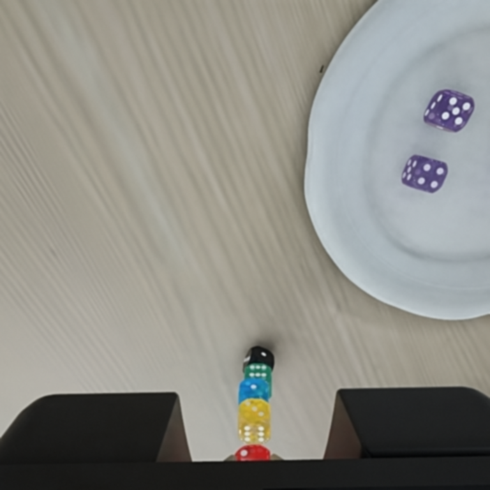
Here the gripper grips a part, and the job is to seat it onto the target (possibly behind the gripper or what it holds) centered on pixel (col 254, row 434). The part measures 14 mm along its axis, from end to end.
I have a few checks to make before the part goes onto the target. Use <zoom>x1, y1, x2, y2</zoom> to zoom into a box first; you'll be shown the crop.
<zoom>200, 390, 300, 490</zoom>
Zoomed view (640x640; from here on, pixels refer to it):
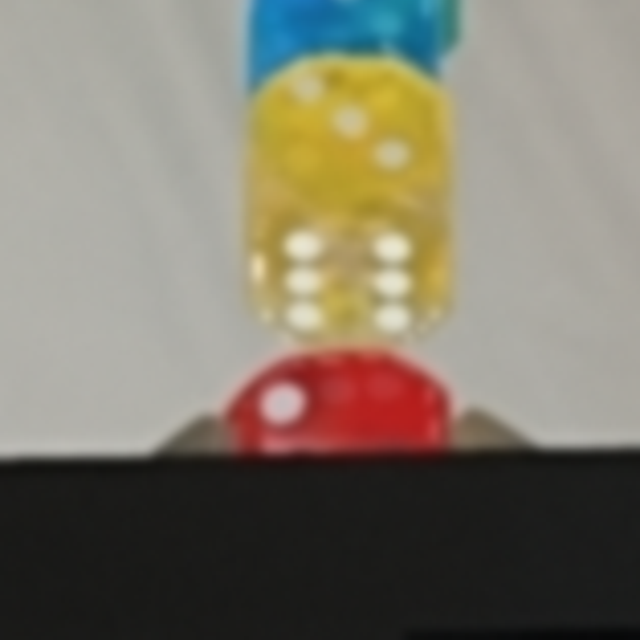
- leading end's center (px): [343, 423]
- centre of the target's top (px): [348, 282]
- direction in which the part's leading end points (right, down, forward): [0.00, -0.36, 0.93]
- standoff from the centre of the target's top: 10 mm
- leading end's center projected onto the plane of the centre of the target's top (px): [346, 290]
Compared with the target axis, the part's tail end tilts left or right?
right
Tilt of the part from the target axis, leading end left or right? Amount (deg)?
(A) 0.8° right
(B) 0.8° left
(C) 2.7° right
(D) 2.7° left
D
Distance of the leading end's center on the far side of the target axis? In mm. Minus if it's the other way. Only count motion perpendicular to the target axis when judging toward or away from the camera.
1
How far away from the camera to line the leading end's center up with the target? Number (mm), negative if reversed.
-1
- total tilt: 3.4°
